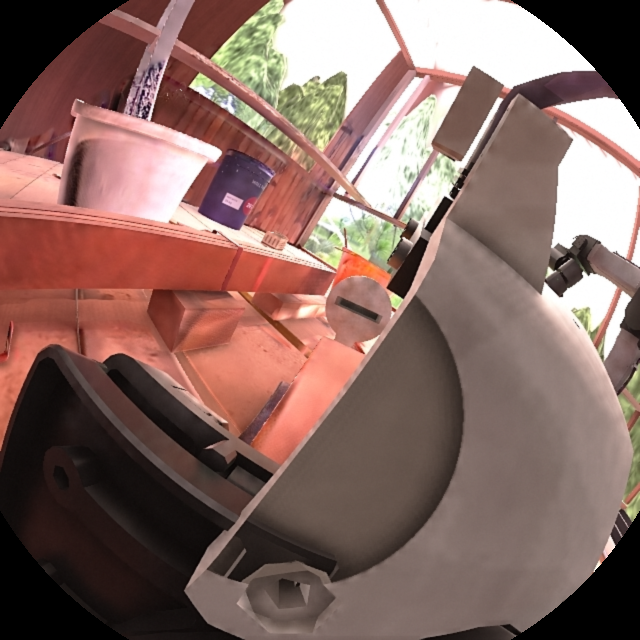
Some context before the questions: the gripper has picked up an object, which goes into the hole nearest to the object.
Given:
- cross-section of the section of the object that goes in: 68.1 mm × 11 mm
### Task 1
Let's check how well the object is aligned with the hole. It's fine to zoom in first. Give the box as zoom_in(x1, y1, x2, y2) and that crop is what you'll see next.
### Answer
zoom_in(260, 270, 400, 410)
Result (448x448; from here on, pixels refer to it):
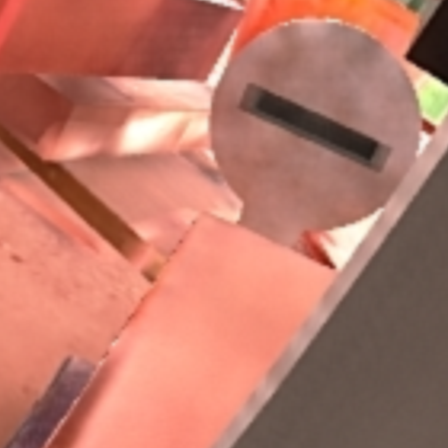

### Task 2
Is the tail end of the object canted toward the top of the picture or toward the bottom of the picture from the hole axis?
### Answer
Down

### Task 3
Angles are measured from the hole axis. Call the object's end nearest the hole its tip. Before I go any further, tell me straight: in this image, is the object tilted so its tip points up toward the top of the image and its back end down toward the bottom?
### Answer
Yes

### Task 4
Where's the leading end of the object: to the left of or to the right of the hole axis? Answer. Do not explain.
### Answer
Left

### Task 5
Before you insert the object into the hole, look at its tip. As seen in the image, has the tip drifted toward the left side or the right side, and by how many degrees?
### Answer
The right side, 3 degrees

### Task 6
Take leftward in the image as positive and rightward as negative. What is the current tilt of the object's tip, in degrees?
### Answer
-3°

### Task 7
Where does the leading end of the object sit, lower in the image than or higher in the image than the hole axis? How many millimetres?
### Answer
16.6 mm lower

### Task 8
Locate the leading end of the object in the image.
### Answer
(293, 267)

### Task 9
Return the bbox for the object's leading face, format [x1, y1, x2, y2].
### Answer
[189, 206, 397, 326]

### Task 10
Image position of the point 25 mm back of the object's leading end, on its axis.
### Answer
(285, 300)

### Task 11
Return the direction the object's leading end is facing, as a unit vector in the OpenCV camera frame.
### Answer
[0.21, -0.26, 0.94]

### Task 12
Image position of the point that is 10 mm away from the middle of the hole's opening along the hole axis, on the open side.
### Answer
(314, 131)

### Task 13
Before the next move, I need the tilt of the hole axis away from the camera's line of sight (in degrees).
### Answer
9

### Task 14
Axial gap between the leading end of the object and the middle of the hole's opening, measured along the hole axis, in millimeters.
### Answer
Can't tell exactly when looking along the axis: probably 141 to 184 mm. A side view would help.

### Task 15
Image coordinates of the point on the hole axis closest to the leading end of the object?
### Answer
(304, 217)

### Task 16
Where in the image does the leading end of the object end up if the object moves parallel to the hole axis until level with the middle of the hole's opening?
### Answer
(308, 159)
